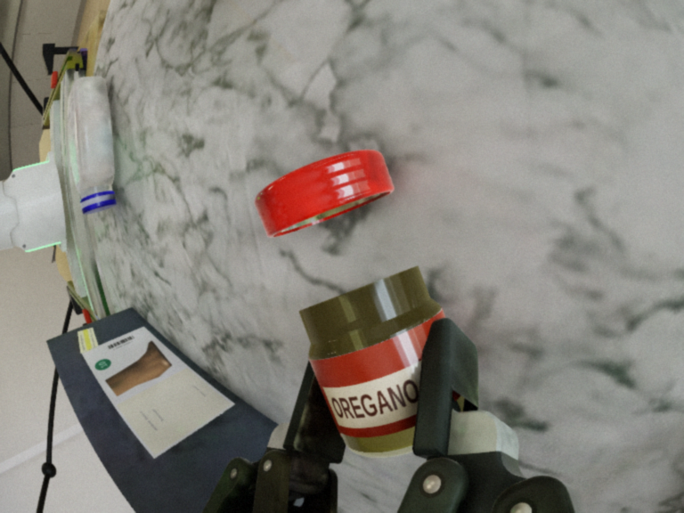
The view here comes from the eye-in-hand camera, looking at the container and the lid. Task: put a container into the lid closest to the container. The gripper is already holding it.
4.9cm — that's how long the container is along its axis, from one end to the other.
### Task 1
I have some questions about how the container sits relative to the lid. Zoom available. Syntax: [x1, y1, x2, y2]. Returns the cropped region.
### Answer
[230, 143, 600, 513]
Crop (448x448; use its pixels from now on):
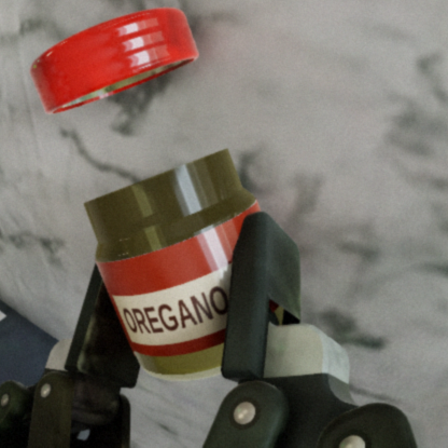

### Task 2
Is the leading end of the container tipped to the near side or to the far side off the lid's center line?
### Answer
far side

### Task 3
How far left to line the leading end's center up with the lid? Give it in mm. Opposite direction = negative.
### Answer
0

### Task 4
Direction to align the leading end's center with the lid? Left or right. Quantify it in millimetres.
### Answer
0 mm

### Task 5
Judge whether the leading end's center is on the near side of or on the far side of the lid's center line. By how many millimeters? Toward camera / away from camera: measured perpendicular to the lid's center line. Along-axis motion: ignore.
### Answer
Hard to tell from this view: probably between 13 mm to the near side and 5 mm to the far side. I'd look again from closer, or from another side.

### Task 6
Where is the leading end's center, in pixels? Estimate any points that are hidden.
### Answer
[155, 176]

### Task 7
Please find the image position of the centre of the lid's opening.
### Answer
[123, 85]

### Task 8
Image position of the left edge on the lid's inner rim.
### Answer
[52, 113]

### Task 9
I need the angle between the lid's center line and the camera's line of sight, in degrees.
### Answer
86.1°

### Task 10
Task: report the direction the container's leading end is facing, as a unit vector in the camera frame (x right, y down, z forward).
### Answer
[-0.35, -0.93, 0.13]

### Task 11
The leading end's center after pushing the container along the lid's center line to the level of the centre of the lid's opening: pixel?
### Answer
[121, 85]

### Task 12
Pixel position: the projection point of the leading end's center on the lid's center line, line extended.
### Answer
[156, 173]
